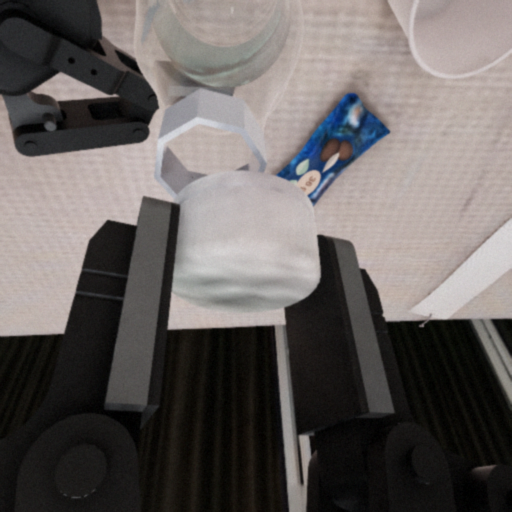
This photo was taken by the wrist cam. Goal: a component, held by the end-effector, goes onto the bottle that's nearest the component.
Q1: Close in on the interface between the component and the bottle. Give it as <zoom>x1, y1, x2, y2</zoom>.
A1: <zoom>90, 40, 400, 350</zoom>
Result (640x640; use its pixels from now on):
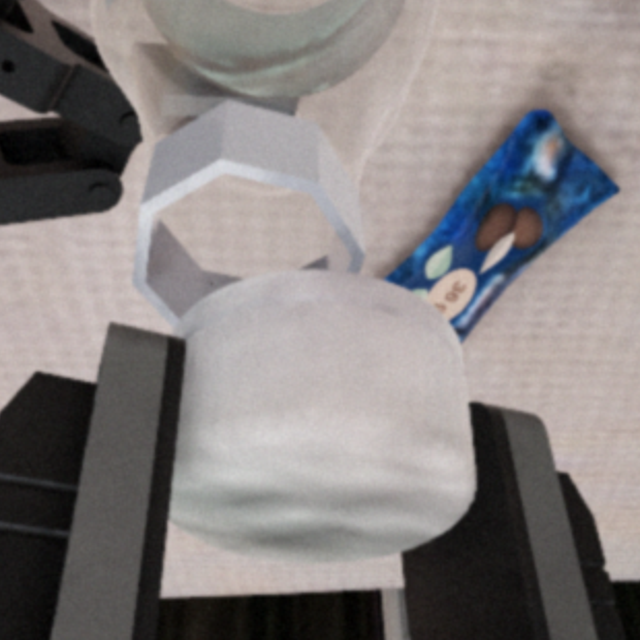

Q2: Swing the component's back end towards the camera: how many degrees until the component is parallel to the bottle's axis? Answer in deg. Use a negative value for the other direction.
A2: +13

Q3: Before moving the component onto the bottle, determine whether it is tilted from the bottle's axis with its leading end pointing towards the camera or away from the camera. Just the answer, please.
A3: towards

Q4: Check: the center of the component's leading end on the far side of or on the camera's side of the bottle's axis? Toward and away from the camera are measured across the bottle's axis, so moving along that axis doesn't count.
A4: far side

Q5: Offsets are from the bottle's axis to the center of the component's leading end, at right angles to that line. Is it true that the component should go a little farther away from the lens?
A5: No

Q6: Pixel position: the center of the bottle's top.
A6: [247, 269]

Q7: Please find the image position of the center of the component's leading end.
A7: [315, 368]

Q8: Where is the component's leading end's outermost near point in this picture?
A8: [324, 268]

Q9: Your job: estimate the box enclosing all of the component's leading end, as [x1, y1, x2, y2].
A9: [167, 268, 461, 439]

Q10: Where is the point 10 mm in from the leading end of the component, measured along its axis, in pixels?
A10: [314, 448]

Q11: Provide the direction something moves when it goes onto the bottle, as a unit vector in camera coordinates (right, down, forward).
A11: [-0.04, -0.74, 0.67]

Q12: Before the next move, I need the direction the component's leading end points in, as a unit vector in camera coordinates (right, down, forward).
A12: [-0.01, -0.87, 0.49]

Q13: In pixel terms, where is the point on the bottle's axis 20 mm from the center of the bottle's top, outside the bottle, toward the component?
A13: [238, 394]

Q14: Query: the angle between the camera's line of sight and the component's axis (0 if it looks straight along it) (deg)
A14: 55

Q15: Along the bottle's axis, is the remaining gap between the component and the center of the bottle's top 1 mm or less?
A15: no

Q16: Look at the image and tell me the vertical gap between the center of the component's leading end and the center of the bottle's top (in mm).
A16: 10

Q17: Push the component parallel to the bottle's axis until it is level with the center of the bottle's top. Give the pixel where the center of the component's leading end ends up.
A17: [314, 308]
